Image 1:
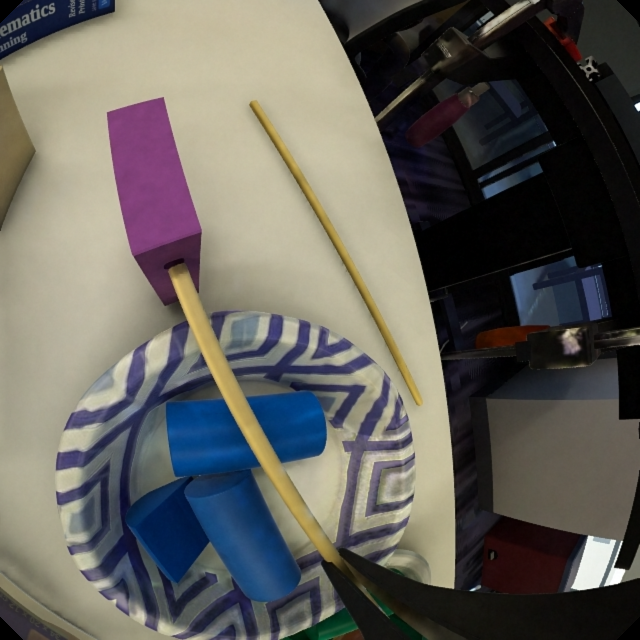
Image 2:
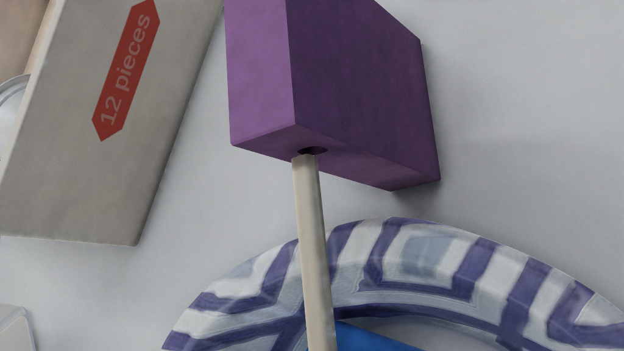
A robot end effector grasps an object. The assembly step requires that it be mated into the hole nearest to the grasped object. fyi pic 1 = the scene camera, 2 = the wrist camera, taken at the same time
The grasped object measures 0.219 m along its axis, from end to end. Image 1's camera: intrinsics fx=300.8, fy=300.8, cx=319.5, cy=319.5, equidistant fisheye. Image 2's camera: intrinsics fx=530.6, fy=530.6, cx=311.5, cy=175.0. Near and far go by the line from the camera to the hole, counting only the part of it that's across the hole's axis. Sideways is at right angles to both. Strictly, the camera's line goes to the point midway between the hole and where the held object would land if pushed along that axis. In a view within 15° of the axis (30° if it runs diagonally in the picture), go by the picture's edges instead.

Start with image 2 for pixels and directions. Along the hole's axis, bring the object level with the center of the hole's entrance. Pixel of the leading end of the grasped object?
[303, 147]
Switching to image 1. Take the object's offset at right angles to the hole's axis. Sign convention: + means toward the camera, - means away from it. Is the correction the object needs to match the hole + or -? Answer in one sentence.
The correction is -.
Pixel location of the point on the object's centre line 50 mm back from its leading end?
[257, 441]
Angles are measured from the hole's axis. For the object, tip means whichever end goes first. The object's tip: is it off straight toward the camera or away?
Away, by 2°.
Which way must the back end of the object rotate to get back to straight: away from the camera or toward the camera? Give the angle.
Away from the camera, 2°
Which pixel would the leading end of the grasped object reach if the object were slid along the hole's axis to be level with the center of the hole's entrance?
[174, 259]
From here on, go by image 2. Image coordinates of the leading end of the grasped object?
[304, 157]
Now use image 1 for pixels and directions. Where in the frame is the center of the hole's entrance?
[174, 263]
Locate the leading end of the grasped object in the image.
[176, 267]
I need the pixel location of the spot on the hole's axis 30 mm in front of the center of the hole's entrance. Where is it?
[213, 366]
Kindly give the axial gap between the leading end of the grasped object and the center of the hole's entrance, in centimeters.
0.24 cm
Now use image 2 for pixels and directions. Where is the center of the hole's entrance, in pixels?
[312, 150]
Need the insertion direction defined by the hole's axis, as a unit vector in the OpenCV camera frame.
[-0.08, -0.96, 0.26]
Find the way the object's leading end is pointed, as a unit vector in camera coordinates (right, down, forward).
[-0.10, -0.95, 0.30]
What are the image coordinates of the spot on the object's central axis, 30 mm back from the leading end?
[318, 299]
